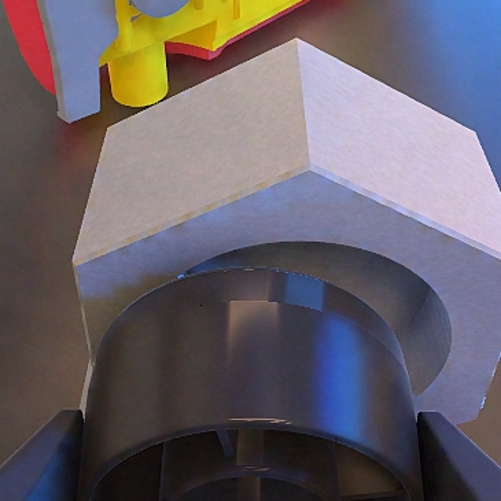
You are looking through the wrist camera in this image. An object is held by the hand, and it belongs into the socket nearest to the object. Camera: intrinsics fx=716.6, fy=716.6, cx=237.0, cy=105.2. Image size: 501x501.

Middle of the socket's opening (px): [294, 349]
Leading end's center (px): [249, 373]
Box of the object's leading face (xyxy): [97, 262, 402, 462]
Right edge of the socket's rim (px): [450, 347]
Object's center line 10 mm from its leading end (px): [249, 433]
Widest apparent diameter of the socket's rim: 312 px
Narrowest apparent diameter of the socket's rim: 192 px
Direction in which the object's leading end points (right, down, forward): [0.01, -0.53, 0.85]
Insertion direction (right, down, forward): [0.01, -0.58, 0.81]
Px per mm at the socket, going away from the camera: 3.9
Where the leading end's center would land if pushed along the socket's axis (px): [249, 350]
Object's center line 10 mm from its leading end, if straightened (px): [249, 435]
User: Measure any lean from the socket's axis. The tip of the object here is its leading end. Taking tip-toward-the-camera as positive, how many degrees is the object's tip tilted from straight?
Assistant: -3.1 degrees
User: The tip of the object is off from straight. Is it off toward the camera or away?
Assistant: away
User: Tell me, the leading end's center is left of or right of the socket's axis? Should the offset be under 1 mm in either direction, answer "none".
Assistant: Left
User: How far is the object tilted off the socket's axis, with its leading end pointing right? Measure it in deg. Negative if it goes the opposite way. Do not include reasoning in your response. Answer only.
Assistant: -0.3
